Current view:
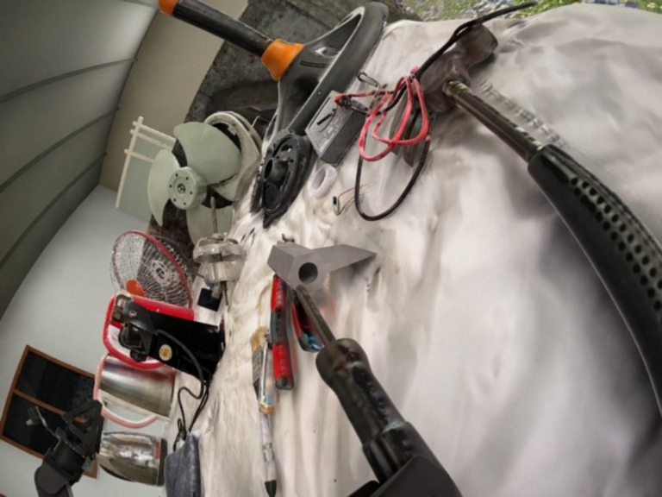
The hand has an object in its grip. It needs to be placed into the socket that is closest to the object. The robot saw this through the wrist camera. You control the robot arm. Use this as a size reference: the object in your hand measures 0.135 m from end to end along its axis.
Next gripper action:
Swing the object's tail end 20.3° toward the top of the picture, pivoting on its leading end. Move the object 8.3 mm right and 4.8 mm toward the top of the picture. Then slide it straight in.
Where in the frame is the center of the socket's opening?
x=308, y=273
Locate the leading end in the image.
x=297, y=285
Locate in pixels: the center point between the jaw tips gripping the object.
x=407, y=480
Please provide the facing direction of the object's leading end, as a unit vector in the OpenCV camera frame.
[-0.40, -0.49, 0.78]
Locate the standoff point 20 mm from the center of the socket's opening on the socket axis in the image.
x=323, y=282
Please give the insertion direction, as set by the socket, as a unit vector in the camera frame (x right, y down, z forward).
[-0.45, -0.15, 0.88]
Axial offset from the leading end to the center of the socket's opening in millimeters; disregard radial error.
5.1 mm
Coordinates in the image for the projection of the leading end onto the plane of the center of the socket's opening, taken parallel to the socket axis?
x=294, y=283
